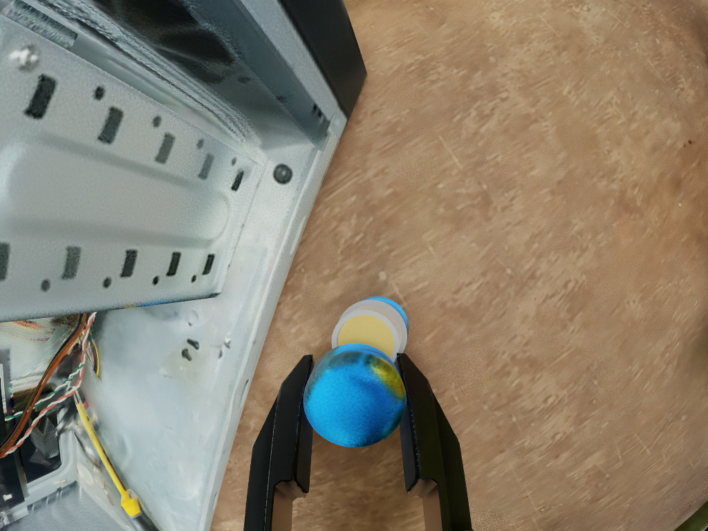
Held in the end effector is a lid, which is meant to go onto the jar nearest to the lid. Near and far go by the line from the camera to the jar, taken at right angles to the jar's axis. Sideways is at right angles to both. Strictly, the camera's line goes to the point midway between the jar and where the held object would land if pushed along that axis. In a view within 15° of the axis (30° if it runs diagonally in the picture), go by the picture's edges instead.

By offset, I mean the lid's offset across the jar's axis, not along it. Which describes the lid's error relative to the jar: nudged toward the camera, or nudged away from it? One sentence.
It's nudged away from the camera.
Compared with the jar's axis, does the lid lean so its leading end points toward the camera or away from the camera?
Away
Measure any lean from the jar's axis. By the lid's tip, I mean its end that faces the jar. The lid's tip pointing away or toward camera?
away
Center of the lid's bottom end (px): (354, 386)
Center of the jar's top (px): (364, 343)
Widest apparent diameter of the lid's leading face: 91 px
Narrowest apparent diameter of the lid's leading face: 84 px
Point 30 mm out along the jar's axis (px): (348, 364)
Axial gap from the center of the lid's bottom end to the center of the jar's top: 12.2 mm
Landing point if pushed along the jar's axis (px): (360, 376)
